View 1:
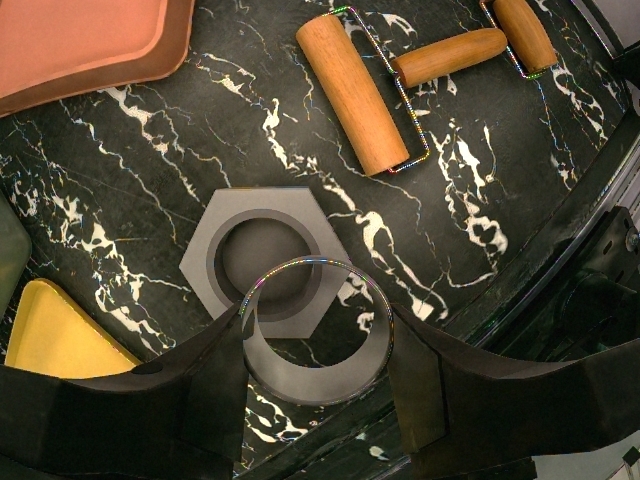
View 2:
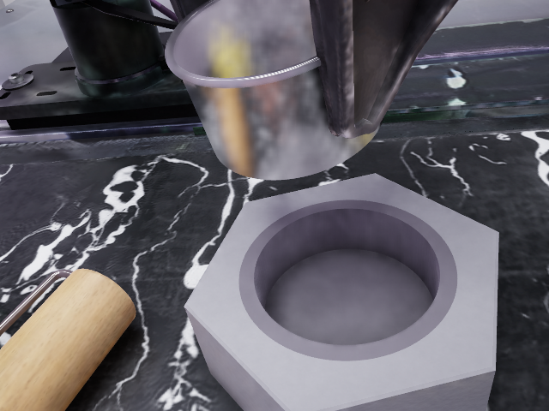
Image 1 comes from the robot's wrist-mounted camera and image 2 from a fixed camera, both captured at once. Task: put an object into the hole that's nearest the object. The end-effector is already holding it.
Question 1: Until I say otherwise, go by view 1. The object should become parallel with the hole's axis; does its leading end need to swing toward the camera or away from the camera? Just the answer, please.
toward

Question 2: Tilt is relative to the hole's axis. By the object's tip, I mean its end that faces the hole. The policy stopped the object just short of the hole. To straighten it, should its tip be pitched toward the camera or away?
Its tip should be pitched toward the camera.

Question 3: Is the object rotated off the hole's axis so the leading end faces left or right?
right

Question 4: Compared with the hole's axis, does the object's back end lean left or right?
left

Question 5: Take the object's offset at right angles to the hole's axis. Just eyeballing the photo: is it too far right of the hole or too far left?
It's too far right.

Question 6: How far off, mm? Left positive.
-32 mm

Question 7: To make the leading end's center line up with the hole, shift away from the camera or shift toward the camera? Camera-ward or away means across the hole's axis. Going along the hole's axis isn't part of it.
toward

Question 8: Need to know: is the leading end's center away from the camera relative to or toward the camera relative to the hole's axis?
away
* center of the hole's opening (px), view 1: (262, 268)
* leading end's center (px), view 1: (315, 314)
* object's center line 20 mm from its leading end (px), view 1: (315, 326)
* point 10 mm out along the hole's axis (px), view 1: (260, 273)
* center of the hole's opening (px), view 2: (344, 267)
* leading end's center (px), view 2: (295, 118)
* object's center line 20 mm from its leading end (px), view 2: (280, 64)
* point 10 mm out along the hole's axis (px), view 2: (342, 245)
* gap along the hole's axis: 39 mm
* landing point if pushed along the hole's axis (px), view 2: (307, 210)
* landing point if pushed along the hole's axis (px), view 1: (314, 287)
